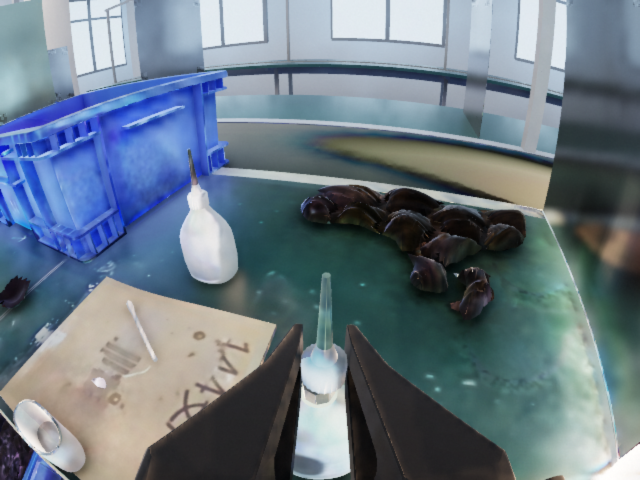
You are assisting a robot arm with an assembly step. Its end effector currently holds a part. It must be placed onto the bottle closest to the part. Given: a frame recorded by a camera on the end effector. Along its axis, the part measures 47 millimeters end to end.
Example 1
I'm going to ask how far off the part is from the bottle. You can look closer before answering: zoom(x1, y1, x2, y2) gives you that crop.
zoom(270, 300, 390, 420)
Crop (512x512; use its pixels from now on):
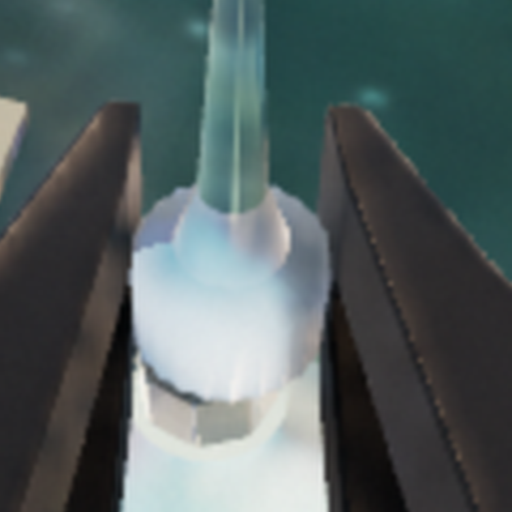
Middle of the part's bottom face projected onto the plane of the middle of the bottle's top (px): (228, 340)
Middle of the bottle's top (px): (206, 344)
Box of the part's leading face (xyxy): [130, 244, 326, 404]
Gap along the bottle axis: 3.1 mm
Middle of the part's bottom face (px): (228, 321)
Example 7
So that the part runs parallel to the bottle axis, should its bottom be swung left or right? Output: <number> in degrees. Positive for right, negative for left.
0.9
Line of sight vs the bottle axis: 32.0 degrees
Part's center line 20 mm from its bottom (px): (232, 173)
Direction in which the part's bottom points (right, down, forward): [-0.01, 0.83, 0.55]
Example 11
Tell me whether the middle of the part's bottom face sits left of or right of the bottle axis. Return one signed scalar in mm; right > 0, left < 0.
1.9
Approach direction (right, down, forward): [0.01, 0.83, 0.55]
